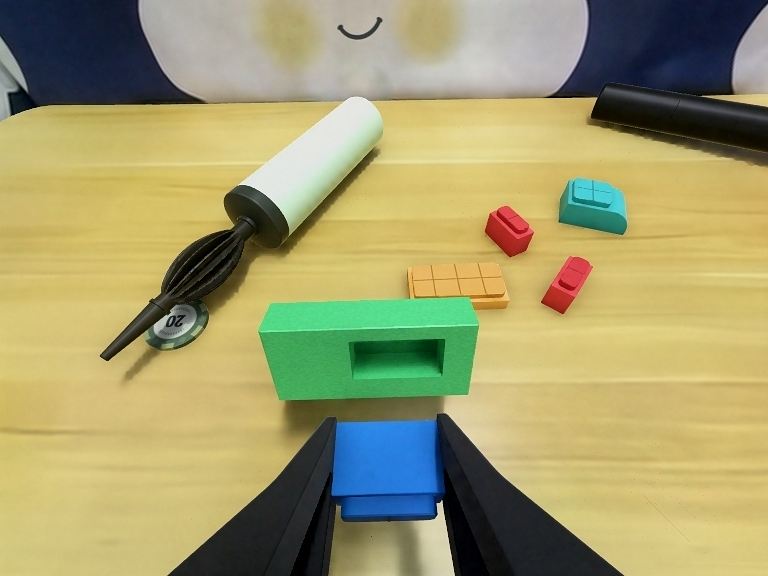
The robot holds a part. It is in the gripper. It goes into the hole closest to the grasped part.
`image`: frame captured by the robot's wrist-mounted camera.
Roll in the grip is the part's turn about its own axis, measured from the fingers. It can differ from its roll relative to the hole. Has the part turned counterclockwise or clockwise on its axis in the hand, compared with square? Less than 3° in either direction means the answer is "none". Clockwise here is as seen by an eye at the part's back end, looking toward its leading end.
none
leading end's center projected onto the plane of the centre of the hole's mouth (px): [385, 363]
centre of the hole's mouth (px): [397, 359]
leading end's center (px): [386, 430]
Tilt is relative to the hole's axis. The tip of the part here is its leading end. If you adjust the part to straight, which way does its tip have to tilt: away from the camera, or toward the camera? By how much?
Away from the camera, 16 degrees
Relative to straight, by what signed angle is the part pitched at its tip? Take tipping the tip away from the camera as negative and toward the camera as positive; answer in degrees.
+16°
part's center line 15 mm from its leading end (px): [388, 482]
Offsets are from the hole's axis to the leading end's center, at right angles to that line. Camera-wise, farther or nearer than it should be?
Farther
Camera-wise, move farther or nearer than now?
Nearer
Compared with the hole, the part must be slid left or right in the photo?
Right
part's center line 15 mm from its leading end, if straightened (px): [387, 477]
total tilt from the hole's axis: 16°
